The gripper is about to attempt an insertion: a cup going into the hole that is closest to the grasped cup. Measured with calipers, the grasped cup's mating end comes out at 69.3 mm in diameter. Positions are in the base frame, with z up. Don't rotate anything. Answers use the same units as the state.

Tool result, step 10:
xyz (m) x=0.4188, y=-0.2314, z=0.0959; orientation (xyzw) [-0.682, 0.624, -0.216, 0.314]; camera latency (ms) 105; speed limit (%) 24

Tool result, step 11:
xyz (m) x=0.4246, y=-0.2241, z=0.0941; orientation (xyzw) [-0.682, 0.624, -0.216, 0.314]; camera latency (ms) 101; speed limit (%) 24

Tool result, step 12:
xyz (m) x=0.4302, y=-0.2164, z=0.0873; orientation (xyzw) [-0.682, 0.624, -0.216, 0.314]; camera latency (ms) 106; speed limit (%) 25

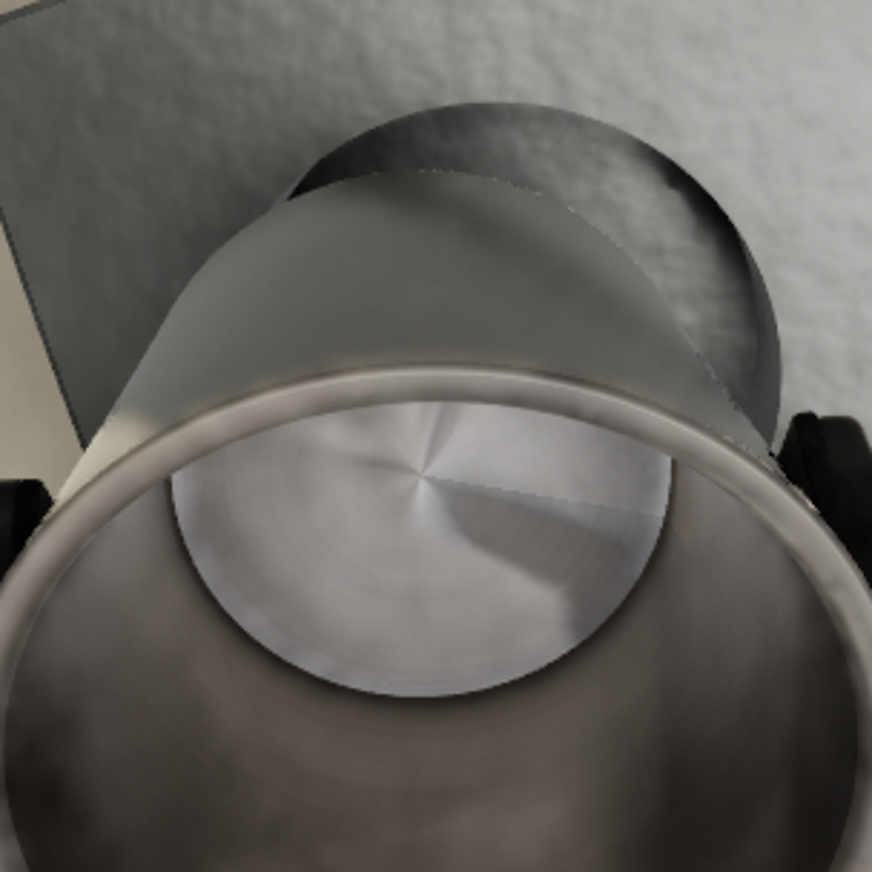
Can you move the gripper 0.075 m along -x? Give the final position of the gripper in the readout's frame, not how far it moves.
x=0.3552, y=-0.2164, z=0.0873

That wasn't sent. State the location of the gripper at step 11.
x=0.4246, y=-0.2241, z=0.0941

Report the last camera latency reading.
106 ms
